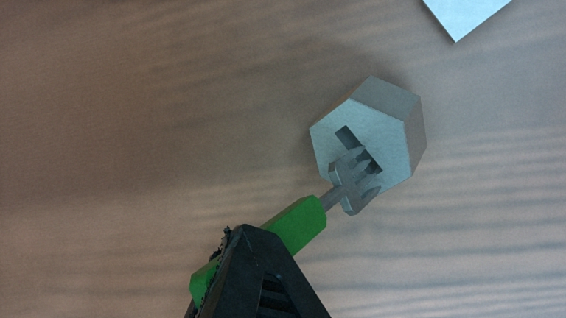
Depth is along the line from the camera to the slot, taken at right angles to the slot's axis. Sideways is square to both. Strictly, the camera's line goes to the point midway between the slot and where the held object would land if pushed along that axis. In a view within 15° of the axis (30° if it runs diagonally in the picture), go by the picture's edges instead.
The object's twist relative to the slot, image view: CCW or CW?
CW

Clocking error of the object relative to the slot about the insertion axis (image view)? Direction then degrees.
CW 13.7 deg

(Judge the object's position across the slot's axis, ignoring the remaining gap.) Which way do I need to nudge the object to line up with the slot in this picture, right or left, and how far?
Left, 7.7 mm

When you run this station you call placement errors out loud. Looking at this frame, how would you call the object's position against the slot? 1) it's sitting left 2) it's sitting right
2

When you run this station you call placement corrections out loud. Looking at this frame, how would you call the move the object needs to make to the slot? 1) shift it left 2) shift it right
1

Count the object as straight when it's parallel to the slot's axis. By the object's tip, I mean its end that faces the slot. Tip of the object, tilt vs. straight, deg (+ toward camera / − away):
-7.2°

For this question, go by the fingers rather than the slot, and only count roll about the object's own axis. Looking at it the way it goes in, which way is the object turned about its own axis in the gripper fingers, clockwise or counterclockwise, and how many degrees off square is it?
20.3° clockwise

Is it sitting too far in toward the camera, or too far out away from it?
Too far out away from it

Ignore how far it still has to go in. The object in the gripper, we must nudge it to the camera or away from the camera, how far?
To the camera, 1.6 mm.

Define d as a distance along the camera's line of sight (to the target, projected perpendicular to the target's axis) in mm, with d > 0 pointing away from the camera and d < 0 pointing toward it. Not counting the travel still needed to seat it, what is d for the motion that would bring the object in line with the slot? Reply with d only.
-1.6

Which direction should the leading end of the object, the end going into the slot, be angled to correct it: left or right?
left
